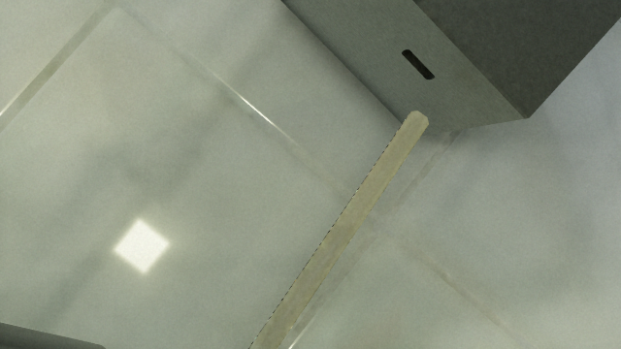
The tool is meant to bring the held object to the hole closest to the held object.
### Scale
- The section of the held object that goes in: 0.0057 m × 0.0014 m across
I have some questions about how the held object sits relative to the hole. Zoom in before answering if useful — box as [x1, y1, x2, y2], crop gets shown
[310, 0, 540, 230]
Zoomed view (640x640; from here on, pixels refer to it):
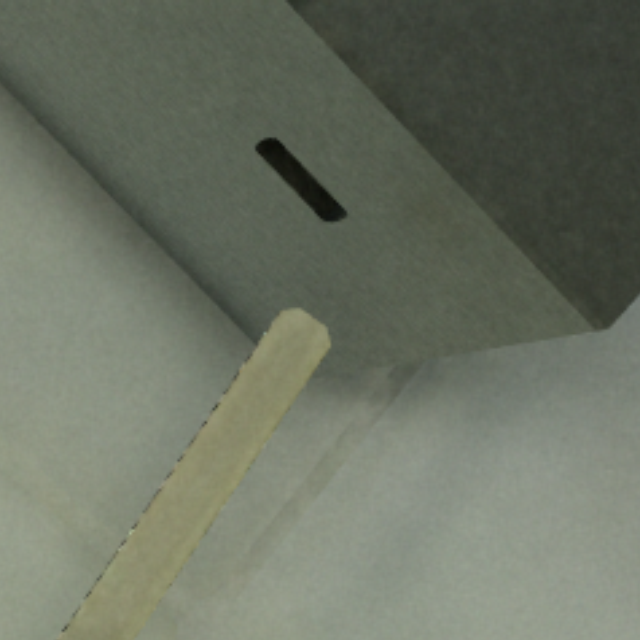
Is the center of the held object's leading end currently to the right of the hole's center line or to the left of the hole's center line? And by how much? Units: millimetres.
right, 9.4 mm
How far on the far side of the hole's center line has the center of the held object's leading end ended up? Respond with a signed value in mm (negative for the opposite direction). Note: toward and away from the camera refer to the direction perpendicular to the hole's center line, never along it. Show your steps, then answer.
Leading end at (311, 319), hole at (300, 180)
Gap along the axis ≈ 9.1 mm
Pushed straight in, it lands at (378, 248)
Its miss has a component of 3.7 px to the near side
Scale that way ≈ 3.92 px/mm
Offset = 3.7 / 3.92 = 0.9 mm
Final answer: -0.9
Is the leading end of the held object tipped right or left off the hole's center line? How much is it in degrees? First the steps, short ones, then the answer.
Leading end at (311, 319)
30 mm back along its center line: (126, 591)
If it were straight, that would be at (86, 560)
The difference has a component of 49.8 px right
At about 11.35 px/mm, that's 49.8 / 11.35 = 4.4 mm
Its back end leans asin(4.4 / 30) = 8° that way, so its leading end points left
Final answer: left, 8 deg
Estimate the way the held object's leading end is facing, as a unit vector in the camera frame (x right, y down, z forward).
[0.57, -0.81, 0.14]
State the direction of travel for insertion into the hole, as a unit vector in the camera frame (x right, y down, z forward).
[0.69, -0.72, 0.12]
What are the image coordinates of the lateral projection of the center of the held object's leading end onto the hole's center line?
(234, 250)
